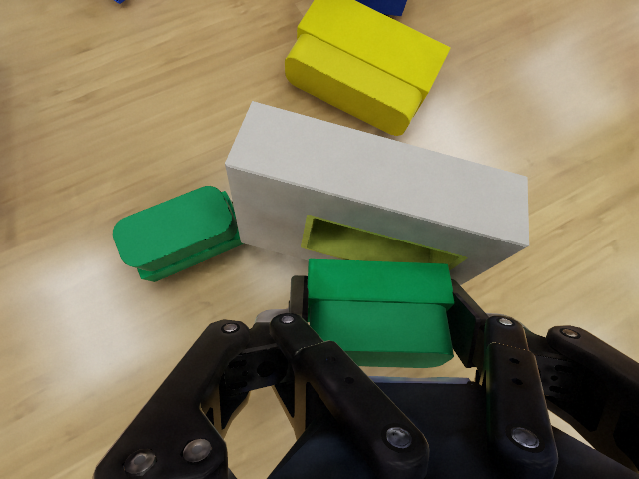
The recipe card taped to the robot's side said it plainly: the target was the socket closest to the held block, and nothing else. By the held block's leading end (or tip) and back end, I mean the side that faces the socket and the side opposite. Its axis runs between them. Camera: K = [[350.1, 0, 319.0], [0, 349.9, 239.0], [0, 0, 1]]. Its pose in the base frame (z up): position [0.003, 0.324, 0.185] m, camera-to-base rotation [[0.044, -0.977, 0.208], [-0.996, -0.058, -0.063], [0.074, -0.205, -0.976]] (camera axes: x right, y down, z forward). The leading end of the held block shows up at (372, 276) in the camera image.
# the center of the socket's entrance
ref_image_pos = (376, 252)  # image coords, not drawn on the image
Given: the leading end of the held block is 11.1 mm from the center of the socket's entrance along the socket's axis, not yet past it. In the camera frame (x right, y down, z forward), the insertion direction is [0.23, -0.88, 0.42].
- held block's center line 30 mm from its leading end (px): (377, 338)
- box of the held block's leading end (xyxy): [307, 258, 449, 291]
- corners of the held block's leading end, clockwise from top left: (308, 258), (449, 263), (427, 291), (307, 287)
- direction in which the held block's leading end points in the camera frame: [0.02, -0.85, 0.52]
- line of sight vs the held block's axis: 65 degrees
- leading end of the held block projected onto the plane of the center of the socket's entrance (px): (376, 255)
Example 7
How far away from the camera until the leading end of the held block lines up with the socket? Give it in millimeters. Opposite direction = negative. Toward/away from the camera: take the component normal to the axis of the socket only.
-4
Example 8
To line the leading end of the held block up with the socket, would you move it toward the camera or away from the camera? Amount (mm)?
toward, 4 mm
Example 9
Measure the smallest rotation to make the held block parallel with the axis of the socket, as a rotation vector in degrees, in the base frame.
[-4, -7, -11]
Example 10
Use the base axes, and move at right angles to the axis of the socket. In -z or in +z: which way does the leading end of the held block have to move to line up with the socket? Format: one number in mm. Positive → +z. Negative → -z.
4
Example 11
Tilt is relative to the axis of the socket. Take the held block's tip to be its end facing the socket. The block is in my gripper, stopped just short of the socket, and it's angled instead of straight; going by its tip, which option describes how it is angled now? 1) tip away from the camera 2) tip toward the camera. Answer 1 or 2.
1
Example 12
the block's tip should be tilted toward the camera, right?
yes
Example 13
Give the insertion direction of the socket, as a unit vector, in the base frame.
[0.95, -0.20, -0.22]
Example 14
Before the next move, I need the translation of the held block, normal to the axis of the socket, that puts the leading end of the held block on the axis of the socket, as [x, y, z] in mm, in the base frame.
[1.0, 1.1, 3.6]
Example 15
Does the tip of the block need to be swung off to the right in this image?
Yes.
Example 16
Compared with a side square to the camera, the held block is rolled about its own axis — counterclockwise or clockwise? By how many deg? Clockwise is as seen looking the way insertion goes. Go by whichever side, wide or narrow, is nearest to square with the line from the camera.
clockwise, 11 degrees
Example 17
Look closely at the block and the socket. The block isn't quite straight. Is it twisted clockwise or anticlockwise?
anticlockwise
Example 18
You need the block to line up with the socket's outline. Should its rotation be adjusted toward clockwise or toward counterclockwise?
It should be adjusted toward clockwise.
